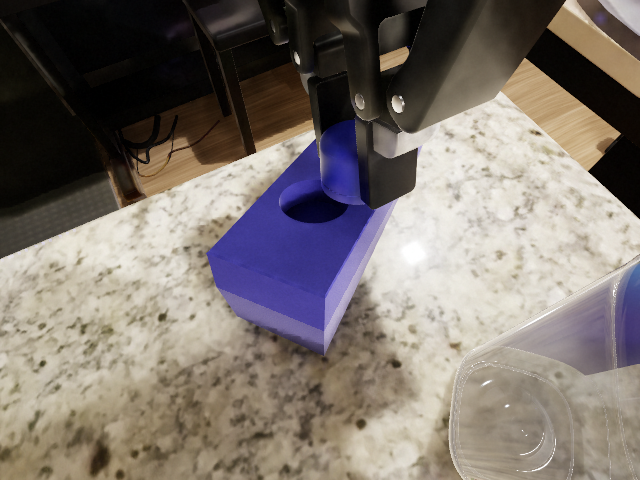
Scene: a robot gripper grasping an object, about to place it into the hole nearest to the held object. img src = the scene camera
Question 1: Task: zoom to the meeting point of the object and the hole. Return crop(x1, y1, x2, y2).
crop(230, 30, 530, 330)
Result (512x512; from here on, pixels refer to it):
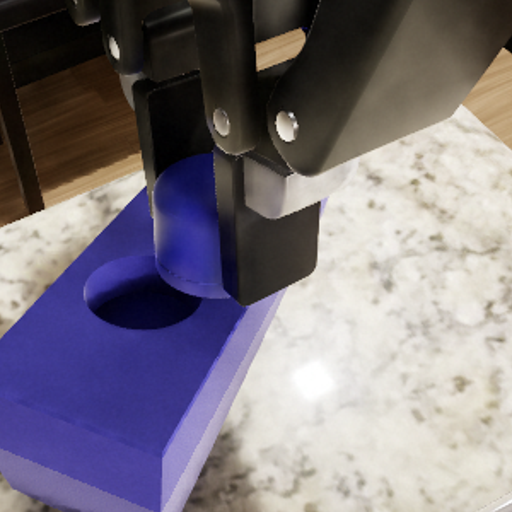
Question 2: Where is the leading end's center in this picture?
(217, 259)
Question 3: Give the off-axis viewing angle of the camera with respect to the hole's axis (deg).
51.6
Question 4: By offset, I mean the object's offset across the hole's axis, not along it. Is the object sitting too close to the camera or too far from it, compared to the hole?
Too close
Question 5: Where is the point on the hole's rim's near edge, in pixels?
(139, 329)
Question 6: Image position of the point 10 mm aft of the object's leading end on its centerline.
(217, 225)
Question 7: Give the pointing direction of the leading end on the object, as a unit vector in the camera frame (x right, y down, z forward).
[0.06, 0.71, 0.70]
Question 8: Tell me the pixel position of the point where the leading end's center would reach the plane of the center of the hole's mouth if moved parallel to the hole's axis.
(213, 299)
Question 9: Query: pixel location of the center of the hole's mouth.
(143, 290)
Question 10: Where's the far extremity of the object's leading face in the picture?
(216, 225)
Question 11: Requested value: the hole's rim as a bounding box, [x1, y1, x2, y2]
[83, 255, 203, 330]
